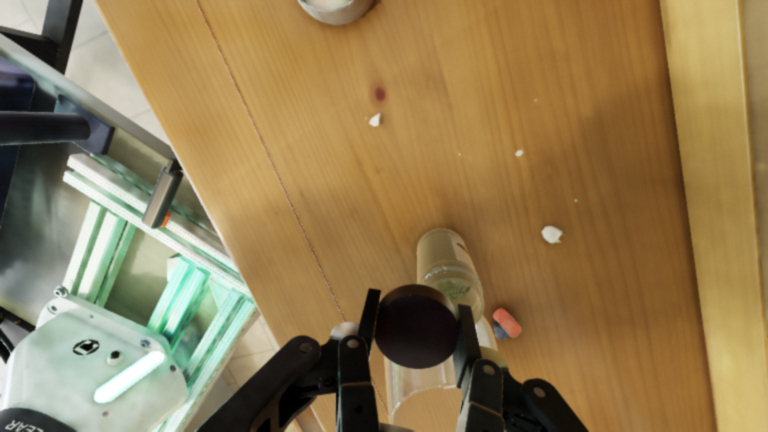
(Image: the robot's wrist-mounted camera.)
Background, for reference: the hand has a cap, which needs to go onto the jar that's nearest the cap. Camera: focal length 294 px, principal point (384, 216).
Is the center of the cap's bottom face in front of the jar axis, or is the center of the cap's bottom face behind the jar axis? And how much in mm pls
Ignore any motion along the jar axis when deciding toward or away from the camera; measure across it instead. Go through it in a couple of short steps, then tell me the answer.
Leading end at (415, 320), jar at (451, 306)
Gap along the axis ≈ 19.0 mm
Pushed straight on, it lands at (415, 300)
Its miss has a component of 7.5 px toward the viewer
Scale that way ≈ 1.44 px/mm
Offset = 7.5 / 1.44 = 5.2 mm
So: In front, 5.2 mm

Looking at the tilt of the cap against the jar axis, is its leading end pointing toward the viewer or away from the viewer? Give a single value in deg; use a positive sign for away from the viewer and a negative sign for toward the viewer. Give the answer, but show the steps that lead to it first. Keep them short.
If it were straight, the cap would be seen about 36° from end-on
It's seen about 35° from end-on
Its tail end leans 36 - 35 = 1° toward the viewer, so its leading end points away from the viewer
So: +1
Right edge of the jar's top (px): (484, 304)
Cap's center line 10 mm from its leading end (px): (415, 331)
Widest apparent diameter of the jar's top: 65 px
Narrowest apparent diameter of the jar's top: 54 px
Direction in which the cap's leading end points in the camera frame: [0.10, -0.27, 0.96]
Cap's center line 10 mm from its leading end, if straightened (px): (415, 332)
